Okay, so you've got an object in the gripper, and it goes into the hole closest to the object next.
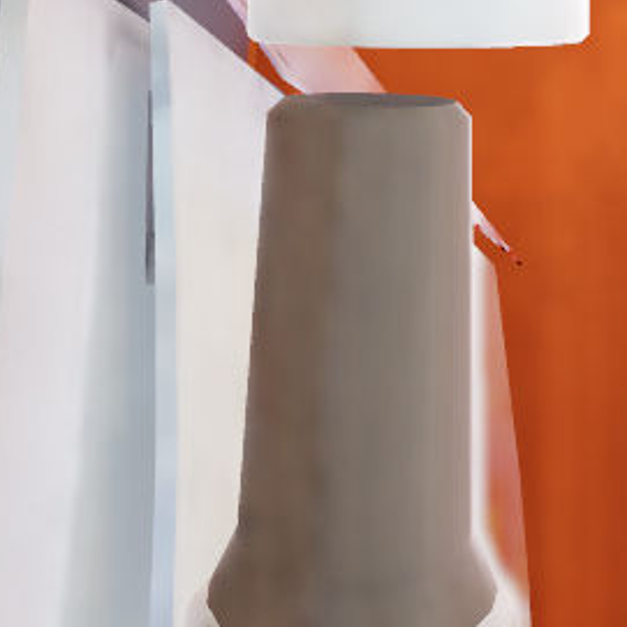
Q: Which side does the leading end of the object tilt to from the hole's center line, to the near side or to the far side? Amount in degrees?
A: 0.2° to the far side
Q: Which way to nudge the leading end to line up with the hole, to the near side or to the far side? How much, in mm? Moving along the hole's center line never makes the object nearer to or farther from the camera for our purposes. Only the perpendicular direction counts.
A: Unclear from this view: probably between 3 mm to the far side and 14 mm to the far side. I'd look again from closer, or from another side.
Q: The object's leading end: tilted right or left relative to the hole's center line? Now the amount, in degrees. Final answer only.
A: 1.8° right
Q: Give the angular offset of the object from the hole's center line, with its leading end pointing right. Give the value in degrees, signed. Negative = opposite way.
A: 1.8
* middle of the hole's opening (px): (418, 37)
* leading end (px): (369, 99)
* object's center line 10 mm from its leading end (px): (361, 354)
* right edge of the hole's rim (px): (565, 36)
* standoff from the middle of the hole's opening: 2 mm
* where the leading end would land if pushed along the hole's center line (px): (369, 42)
